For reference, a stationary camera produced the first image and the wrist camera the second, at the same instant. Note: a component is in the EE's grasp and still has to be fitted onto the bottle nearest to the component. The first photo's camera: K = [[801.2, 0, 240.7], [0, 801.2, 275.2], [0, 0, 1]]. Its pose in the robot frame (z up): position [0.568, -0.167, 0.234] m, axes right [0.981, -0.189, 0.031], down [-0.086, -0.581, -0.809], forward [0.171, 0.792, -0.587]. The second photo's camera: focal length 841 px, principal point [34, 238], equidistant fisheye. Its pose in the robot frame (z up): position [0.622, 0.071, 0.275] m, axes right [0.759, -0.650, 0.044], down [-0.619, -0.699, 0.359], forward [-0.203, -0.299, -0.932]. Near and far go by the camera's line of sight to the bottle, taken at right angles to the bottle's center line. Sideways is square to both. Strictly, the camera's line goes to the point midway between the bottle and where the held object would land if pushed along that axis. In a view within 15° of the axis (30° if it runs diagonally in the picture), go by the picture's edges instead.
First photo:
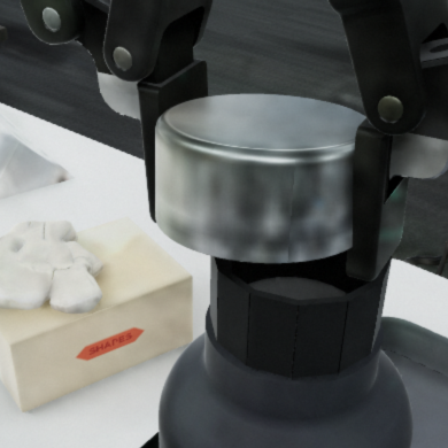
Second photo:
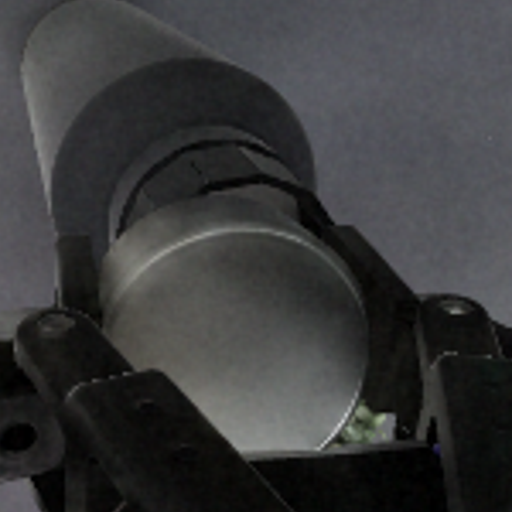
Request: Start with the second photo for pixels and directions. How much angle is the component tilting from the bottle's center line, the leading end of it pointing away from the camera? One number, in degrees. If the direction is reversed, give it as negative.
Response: 9
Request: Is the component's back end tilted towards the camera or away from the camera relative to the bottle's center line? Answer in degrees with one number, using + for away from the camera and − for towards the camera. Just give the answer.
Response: -9
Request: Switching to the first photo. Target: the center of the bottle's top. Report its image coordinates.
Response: [301, 249]
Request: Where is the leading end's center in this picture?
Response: [261, 218]
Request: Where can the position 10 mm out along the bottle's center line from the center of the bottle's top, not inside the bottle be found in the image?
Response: [304, 214]
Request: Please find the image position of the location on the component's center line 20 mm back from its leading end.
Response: [265, 136]
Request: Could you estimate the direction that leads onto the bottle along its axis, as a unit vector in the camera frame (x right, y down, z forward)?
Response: [-0.03, 0.81, 0.59]
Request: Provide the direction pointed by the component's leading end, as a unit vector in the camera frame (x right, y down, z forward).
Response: [-0.04, 0.89, 0.45]
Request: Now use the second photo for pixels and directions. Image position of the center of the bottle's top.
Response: [245, 277]
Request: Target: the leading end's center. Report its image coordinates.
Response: [212, 322]
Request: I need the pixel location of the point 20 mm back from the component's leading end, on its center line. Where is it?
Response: [232, 359]
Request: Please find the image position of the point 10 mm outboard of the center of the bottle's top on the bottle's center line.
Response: [259, 298]
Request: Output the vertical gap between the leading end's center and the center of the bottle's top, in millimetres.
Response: 9 mm
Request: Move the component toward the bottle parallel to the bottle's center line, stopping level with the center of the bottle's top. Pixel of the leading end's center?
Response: [202, 302]
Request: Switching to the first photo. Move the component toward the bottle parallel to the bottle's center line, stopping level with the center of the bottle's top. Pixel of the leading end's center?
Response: [260, 249]
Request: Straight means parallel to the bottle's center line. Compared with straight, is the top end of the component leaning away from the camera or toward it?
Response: Away
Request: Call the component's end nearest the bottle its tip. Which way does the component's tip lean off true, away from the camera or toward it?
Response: Toward
